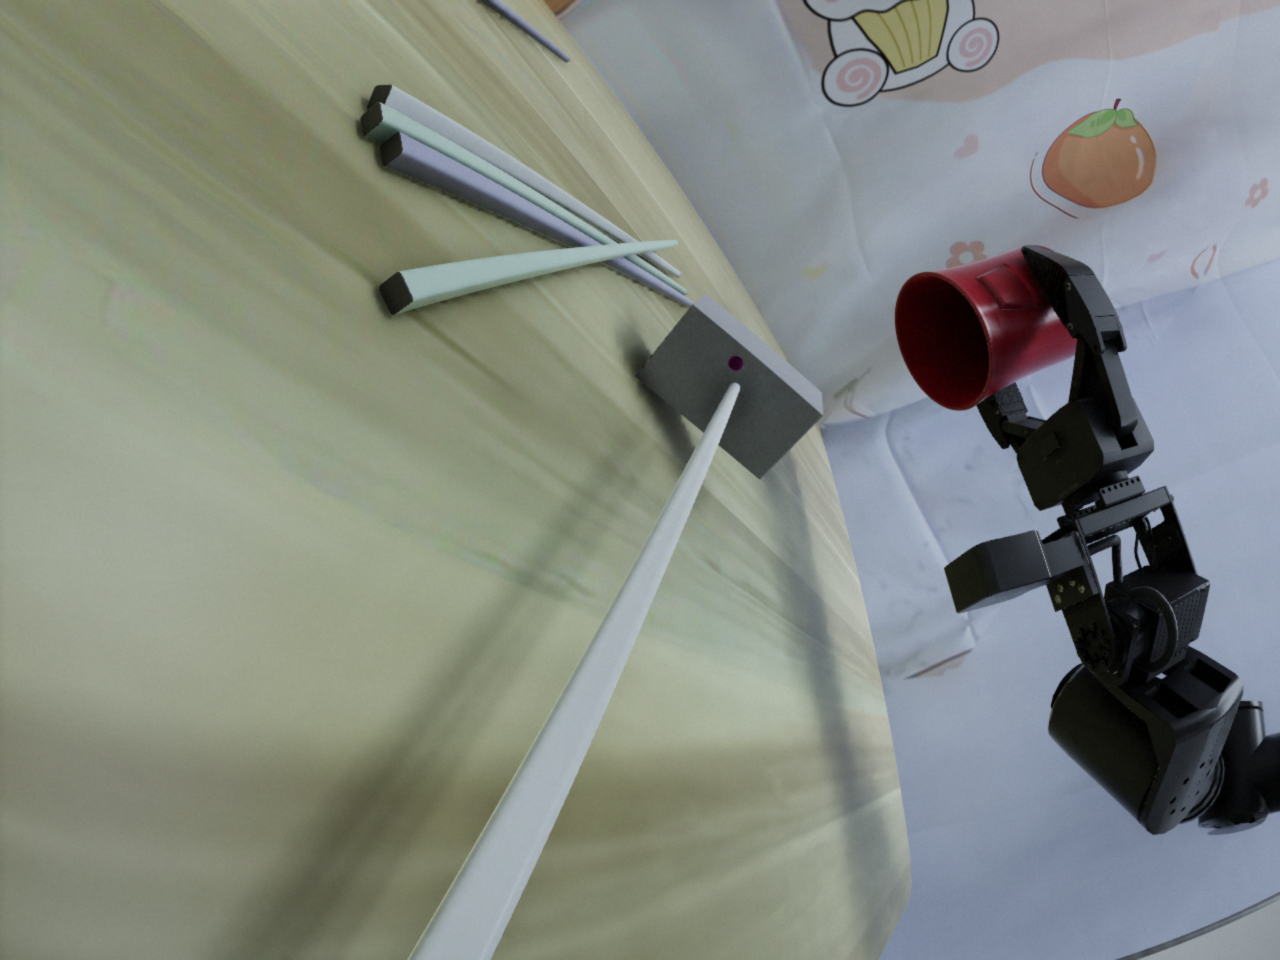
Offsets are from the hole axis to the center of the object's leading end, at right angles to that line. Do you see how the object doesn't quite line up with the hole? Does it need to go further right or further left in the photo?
It needs to go further left.
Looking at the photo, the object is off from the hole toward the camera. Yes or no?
No
